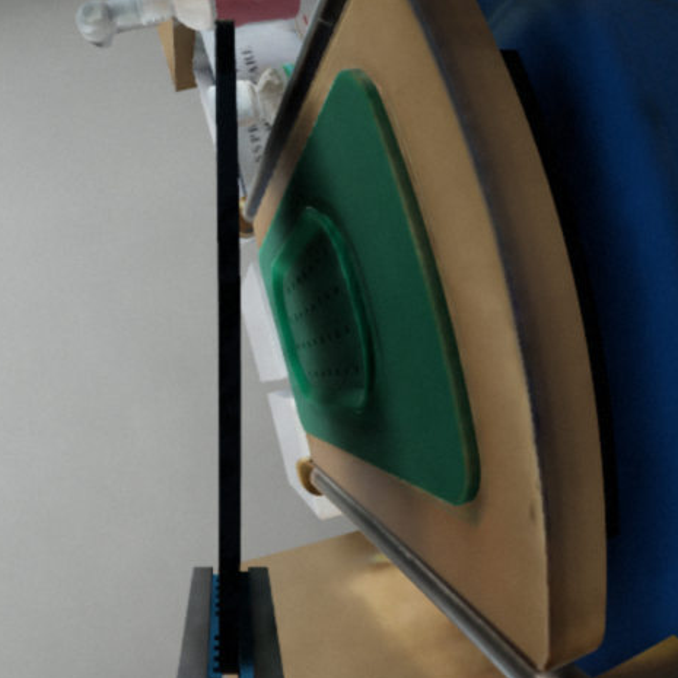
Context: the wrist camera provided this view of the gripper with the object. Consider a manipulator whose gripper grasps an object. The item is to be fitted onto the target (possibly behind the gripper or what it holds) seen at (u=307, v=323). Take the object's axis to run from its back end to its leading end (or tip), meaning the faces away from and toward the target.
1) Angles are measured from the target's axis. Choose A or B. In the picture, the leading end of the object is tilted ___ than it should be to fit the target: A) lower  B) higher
A

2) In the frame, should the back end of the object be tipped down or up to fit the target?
down

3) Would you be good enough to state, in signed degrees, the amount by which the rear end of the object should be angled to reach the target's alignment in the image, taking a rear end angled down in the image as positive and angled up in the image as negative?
+14°

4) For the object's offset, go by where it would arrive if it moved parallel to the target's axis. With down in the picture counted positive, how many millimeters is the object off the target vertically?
1 mm

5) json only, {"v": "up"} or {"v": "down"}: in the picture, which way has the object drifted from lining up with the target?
{"v": "down"}

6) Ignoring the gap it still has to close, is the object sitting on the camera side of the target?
Yes

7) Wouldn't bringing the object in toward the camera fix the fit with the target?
No

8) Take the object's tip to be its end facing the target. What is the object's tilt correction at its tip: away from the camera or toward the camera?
The tip needs 3° away from the camera.

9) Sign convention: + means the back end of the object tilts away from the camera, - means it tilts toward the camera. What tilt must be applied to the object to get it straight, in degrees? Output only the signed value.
-3

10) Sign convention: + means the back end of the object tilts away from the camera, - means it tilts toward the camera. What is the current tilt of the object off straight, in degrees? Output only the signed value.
+3
